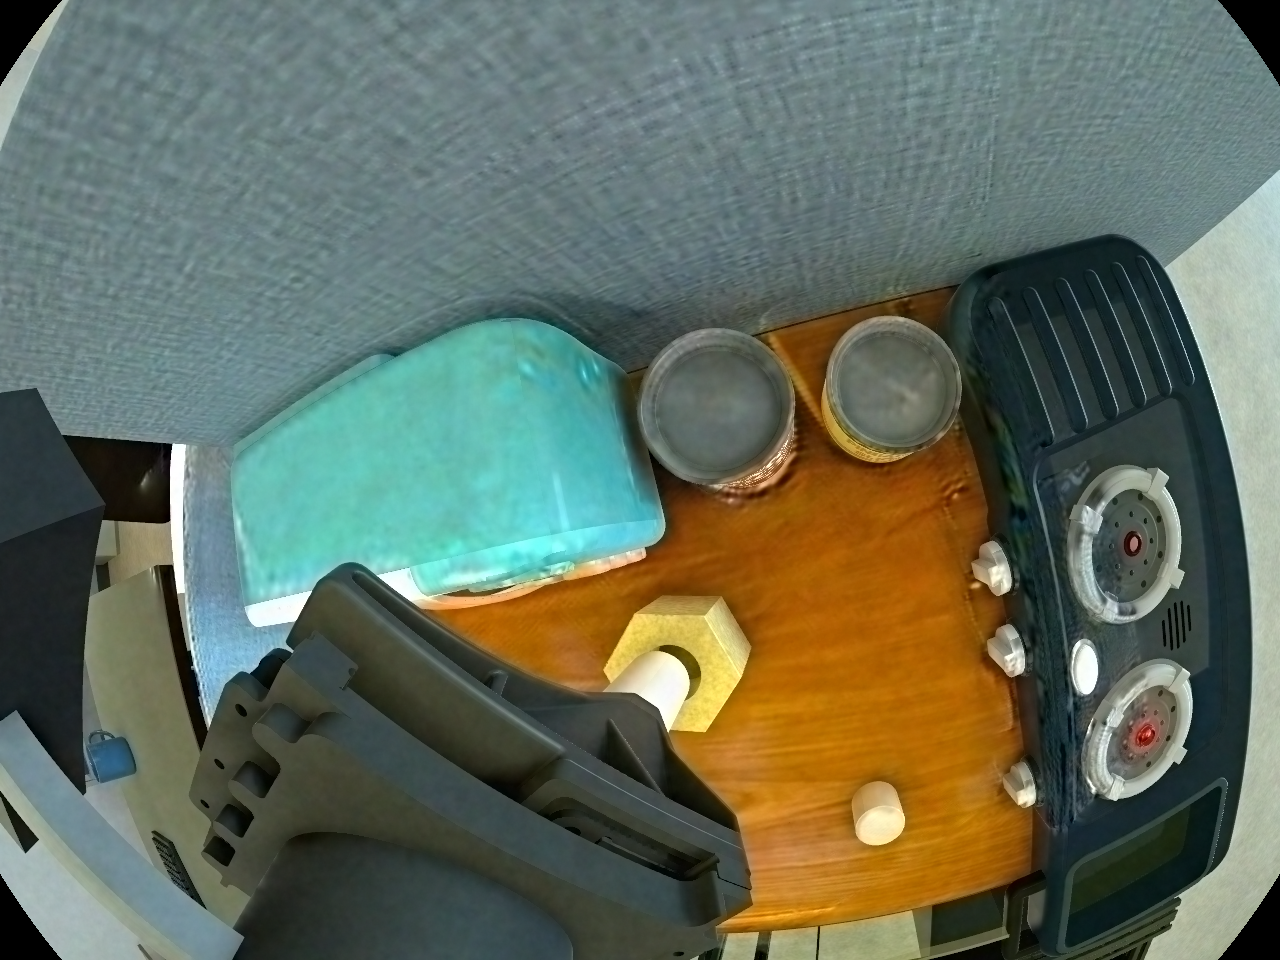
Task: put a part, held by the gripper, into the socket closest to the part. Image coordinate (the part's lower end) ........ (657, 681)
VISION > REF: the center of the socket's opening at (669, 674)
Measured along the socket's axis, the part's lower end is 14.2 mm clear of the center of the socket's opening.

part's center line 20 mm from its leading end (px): (646, 695)

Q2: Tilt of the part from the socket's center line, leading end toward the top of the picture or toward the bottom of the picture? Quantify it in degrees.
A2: up, 0.4 deg

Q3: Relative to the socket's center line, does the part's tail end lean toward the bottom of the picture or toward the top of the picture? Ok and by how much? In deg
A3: down, 0.4 deg
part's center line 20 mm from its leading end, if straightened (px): (645, 695)
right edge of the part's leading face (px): (689, 683)
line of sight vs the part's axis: 23.6 deg
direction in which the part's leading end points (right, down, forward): [0.27, 0.04, 0.96]
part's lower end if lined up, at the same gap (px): (662, 684)
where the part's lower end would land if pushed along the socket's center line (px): (665, 671)

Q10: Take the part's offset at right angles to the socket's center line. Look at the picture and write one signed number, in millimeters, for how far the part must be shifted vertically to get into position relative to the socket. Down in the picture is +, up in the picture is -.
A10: +1.3 mm
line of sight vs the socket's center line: 22.9 deg
